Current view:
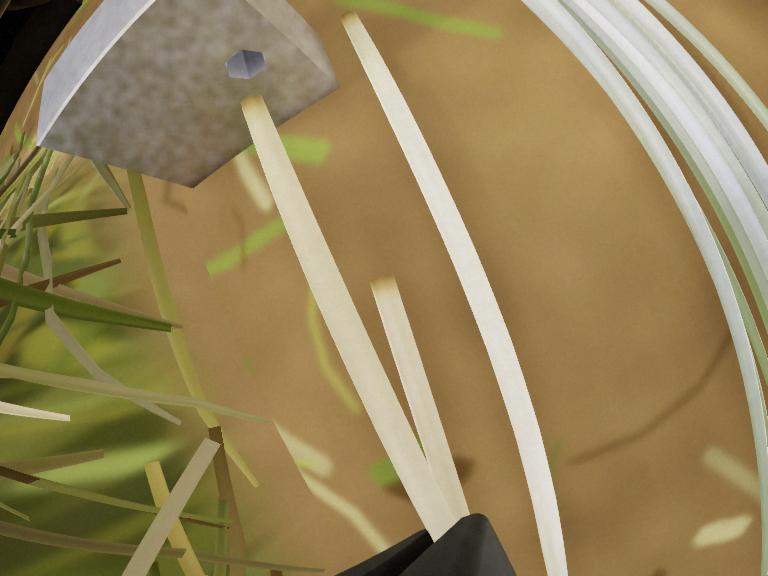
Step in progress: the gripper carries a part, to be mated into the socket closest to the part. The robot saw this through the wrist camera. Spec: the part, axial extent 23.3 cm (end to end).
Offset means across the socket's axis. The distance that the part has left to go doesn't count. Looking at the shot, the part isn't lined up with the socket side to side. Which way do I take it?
Right

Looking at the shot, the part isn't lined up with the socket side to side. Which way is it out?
Left

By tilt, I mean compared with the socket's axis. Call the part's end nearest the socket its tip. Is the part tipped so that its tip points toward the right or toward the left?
Its tip points toward the left.

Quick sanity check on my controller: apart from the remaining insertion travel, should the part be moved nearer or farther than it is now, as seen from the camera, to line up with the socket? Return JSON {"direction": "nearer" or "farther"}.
{"direction": "farther"}

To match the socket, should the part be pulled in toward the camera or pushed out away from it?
Pushed out

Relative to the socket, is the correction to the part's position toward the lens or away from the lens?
Away from the lens
